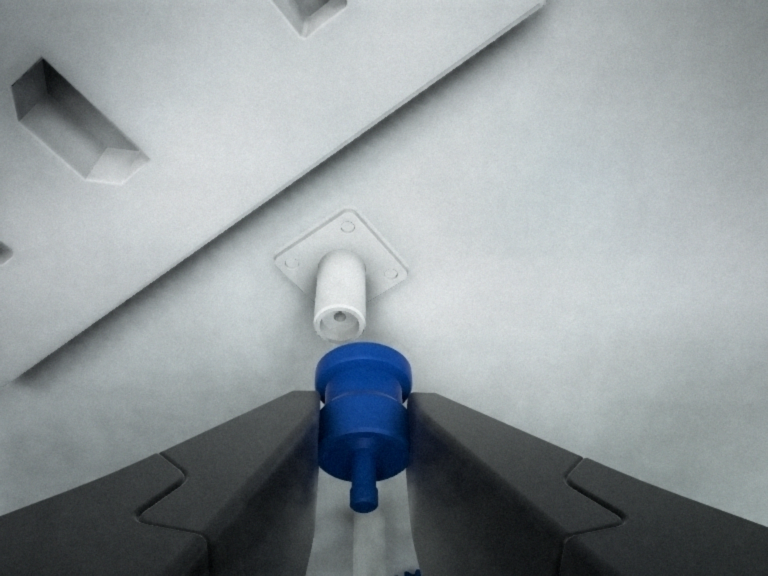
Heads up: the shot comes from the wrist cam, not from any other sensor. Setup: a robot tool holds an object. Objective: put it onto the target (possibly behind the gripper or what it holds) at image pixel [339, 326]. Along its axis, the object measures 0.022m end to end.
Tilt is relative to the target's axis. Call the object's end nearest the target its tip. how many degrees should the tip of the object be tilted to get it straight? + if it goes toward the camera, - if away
-5.8°
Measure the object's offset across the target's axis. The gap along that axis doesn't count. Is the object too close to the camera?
No.
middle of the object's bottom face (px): (363, 371)
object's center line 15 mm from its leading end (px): (363, 458)
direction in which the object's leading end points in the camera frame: [-0.02, -0.69, 0.72]
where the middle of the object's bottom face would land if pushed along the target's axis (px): (363, 337)
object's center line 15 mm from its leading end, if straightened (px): (363, 452)
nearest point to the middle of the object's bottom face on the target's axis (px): (338, 360)
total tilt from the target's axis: 5.8 degrees
